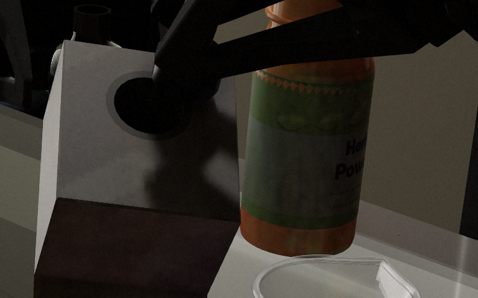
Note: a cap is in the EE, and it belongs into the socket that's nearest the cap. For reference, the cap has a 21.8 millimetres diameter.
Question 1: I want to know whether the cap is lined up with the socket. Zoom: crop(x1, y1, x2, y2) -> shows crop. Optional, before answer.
crop(50, 0, 260, 210)
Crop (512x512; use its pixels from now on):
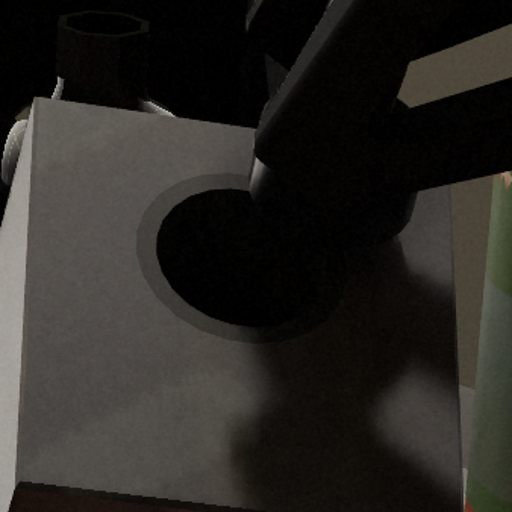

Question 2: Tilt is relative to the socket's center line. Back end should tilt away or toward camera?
toward

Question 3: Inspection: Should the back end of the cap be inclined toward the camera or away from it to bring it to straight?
The back end should be inclined 8° toward the camera.

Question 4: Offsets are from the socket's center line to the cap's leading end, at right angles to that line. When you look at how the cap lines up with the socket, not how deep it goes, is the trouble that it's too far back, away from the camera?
Yes

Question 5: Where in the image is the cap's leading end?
(330, 197)

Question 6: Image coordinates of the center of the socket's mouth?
(242, 256)

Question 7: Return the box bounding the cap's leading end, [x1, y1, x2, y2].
[247, 142, 412, 255]

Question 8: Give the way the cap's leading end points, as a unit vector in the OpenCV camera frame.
[-0.19, 0.71, 0.68]

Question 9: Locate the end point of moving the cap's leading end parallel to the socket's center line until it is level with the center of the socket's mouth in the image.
(322, 219)
